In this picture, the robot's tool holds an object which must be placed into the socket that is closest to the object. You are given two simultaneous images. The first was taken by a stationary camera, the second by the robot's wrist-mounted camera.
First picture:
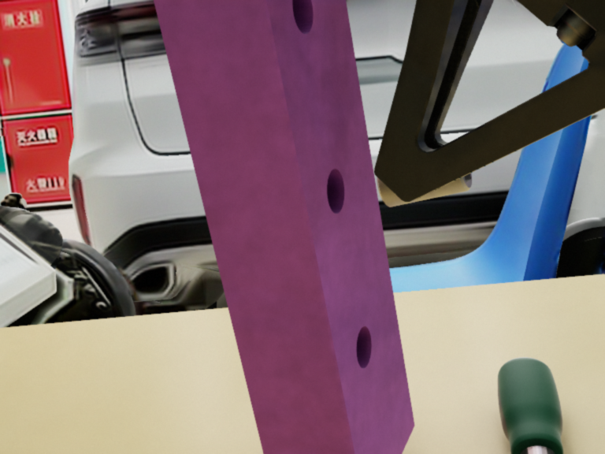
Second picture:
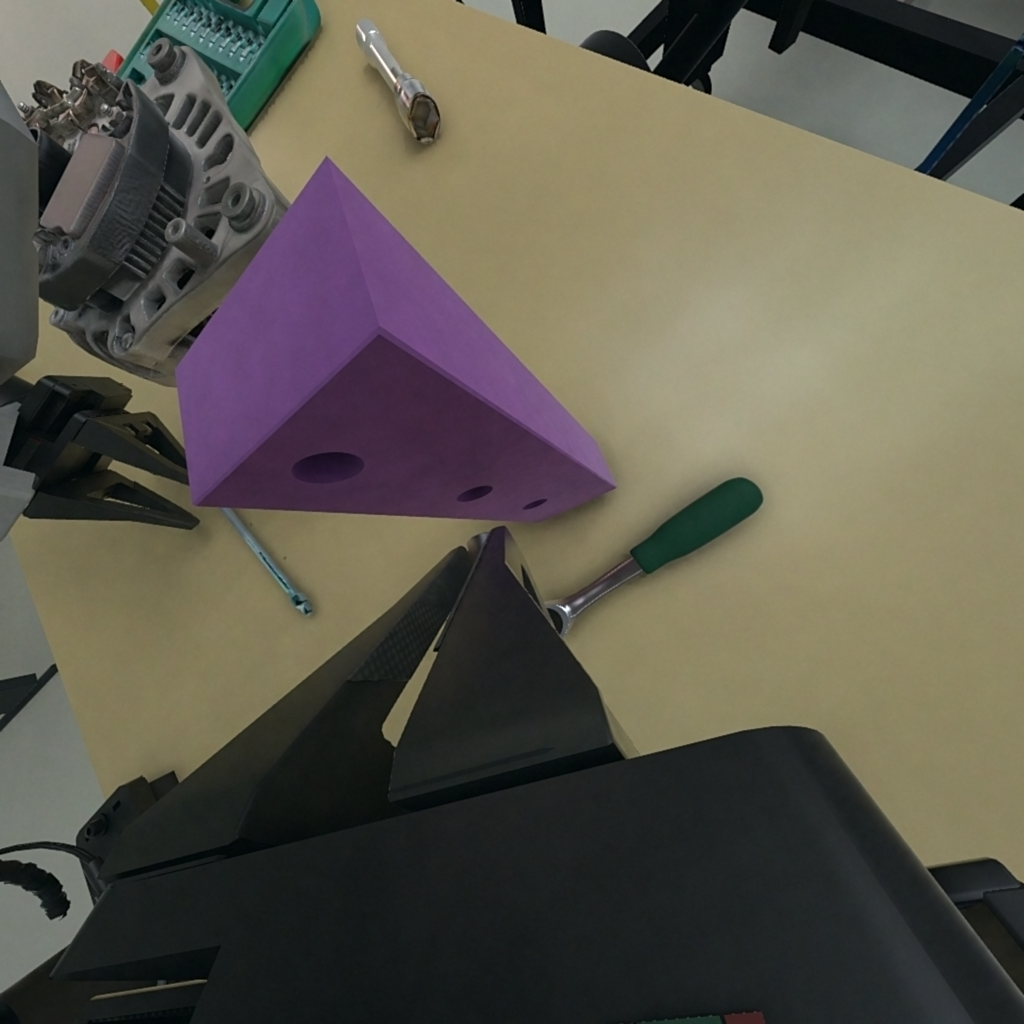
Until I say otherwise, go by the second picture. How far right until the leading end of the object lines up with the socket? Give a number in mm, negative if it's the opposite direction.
2

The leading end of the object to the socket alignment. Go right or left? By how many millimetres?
Right, 2 mm

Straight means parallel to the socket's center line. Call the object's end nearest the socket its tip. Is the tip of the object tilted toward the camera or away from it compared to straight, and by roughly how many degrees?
Away from the camera, 10°

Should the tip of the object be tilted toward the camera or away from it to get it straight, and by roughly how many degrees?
Toward the camera, 10°

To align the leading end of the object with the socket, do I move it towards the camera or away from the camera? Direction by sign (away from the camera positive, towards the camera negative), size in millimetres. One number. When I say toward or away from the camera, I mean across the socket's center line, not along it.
0

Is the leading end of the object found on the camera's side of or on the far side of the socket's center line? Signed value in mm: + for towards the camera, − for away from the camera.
0

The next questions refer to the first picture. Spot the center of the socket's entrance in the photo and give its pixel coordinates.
(335, 191)

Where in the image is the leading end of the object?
(384, 187)

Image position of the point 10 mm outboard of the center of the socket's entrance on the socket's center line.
(367, 190)

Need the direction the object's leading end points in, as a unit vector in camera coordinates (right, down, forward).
[-0.88, 0.18, 0.44]

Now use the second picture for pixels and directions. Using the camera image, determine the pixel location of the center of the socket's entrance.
(474, 494)

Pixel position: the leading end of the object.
(483, 538)

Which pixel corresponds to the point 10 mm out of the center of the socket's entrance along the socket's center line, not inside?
(484, 520)

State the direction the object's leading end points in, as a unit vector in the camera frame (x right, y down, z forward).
[-0.29, -0.87, 0.38]

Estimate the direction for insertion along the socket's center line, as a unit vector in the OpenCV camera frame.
[-0.34, -0.92, 0.22]

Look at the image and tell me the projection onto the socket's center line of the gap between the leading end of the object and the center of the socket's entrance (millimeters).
16 mm

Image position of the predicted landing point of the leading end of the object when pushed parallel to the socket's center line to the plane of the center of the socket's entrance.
(468, 495)

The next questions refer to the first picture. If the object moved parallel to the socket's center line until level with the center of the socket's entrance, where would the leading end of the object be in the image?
(333, 188)

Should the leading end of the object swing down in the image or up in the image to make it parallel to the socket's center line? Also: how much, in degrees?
Up, 10 degrees

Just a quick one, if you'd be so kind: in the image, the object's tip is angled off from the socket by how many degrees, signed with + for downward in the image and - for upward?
+10°
